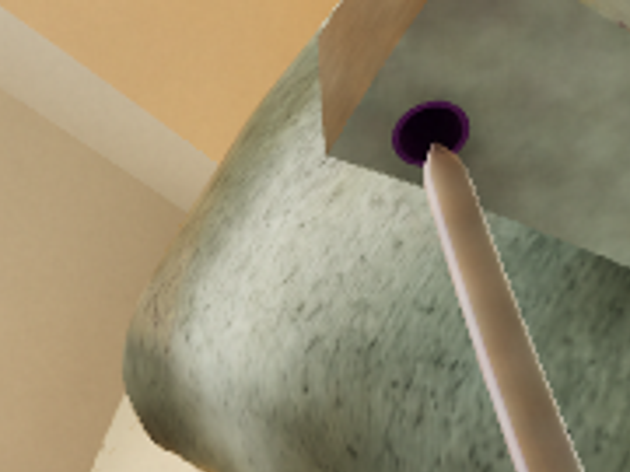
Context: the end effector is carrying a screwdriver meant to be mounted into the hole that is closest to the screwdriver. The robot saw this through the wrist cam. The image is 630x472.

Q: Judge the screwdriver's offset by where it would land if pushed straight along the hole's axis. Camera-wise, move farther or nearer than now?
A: Farther

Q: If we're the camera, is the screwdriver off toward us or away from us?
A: toward us

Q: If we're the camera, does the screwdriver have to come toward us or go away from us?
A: away from us
